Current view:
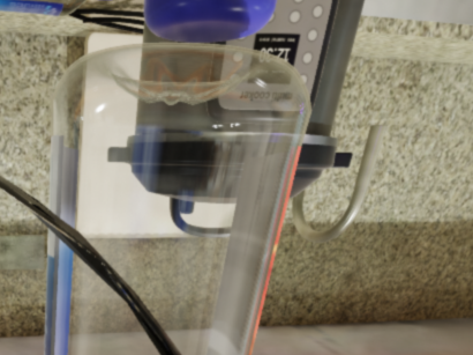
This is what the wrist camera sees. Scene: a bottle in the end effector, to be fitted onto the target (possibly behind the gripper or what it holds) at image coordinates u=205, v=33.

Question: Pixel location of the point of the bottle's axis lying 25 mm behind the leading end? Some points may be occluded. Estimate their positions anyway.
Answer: (163, 177)
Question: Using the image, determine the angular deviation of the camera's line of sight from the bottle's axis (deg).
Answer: 79
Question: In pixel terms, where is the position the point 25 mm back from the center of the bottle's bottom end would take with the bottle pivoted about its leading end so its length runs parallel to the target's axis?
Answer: (165, 177)
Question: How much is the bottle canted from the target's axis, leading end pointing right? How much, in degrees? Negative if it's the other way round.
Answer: 1
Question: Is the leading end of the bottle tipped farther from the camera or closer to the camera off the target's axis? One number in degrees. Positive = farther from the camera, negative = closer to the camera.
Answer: 3
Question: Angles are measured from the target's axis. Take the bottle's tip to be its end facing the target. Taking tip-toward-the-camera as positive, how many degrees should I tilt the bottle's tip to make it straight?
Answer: 3 degrees
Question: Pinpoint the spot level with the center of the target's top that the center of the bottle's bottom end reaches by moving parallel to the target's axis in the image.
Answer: (181, 34)
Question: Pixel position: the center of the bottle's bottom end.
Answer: (177, 66)
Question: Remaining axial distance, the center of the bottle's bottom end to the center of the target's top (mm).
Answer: 6.4 mm
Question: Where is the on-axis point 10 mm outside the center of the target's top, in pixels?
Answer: (198, 83)
